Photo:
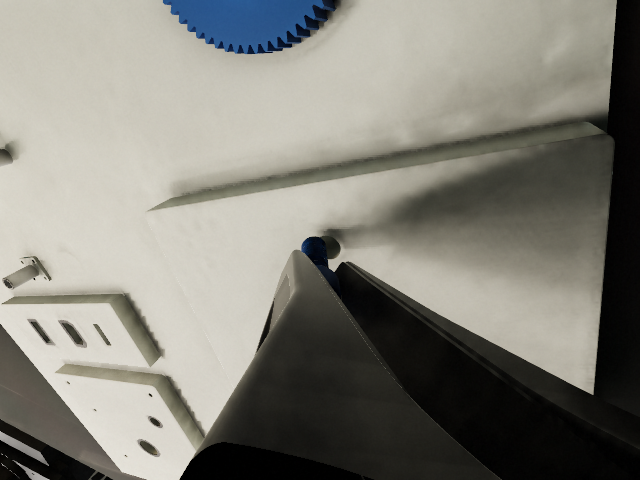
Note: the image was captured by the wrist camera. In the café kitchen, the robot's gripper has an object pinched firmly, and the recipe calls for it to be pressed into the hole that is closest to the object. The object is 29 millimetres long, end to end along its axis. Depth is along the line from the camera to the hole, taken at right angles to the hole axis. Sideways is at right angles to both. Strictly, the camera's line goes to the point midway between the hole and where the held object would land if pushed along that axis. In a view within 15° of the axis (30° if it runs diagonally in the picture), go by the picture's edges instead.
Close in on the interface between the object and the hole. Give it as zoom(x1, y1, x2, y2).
zoom(260, 180, 360, 280)
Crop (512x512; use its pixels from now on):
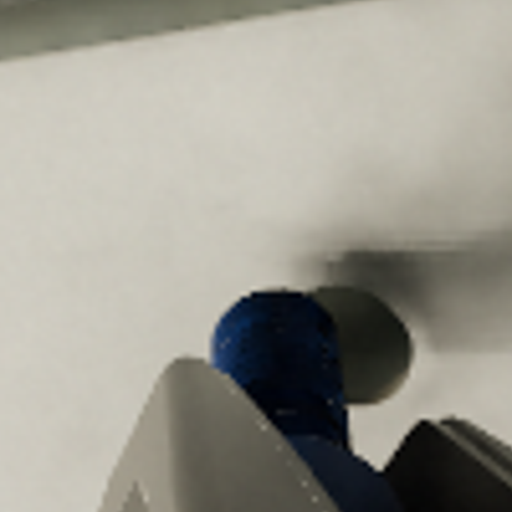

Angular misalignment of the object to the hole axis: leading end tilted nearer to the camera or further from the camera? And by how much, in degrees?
12° further

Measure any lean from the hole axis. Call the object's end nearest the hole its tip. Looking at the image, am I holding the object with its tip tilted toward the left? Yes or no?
Yes
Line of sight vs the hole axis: 35°
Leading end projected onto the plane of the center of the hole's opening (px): [293, 313]

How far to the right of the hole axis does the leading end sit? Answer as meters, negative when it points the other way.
-0.004

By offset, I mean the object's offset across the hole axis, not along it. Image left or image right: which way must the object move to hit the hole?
Image right
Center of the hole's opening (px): [346, 347]
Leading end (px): [274, 340]
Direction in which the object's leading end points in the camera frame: [-0.05, -0.48, 0.87]
